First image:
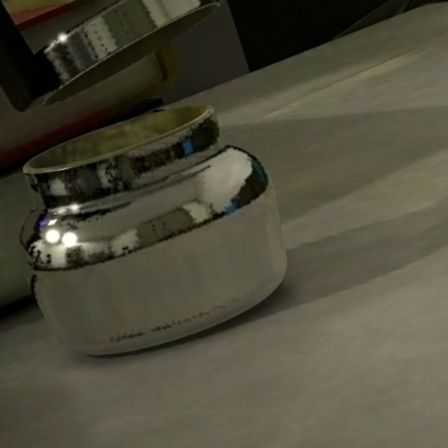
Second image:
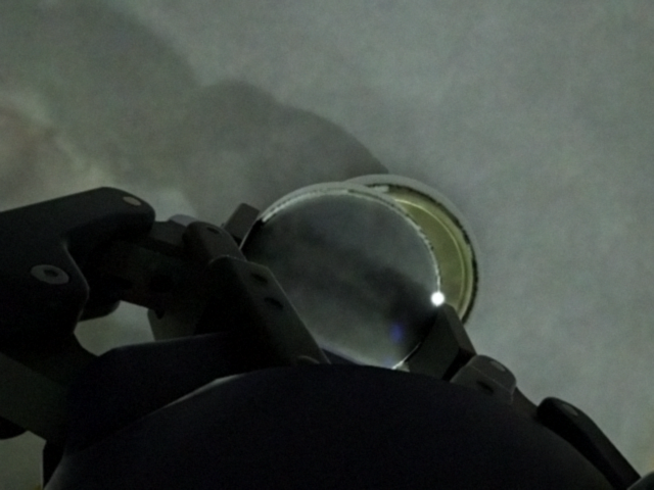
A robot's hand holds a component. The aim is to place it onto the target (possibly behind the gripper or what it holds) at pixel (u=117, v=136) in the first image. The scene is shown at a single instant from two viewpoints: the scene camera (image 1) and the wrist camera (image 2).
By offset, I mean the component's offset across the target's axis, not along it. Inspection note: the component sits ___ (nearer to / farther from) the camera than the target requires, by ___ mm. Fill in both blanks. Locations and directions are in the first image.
Farther from, 14 mm

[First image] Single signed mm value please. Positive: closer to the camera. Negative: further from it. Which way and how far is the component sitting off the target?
-14

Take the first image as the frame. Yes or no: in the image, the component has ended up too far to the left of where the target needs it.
No

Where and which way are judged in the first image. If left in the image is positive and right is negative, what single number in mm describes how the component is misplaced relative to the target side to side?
-12 mm

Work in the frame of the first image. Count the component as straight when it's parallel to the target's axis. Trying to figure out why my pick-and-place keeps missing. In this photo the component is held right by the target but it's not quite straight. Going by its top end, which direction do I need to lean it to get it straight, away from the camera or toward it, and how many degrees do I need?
Toward the camera, 11.4°

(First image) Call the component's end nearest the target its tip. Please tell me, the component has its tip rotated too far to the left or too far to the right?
Too far to the right.

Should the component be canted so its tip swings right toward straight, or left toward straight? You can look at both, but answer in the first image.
Left

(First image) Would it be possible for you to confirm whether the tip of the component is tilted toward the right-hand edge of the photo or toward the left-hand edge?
It is tilted toward the right-hand edge.
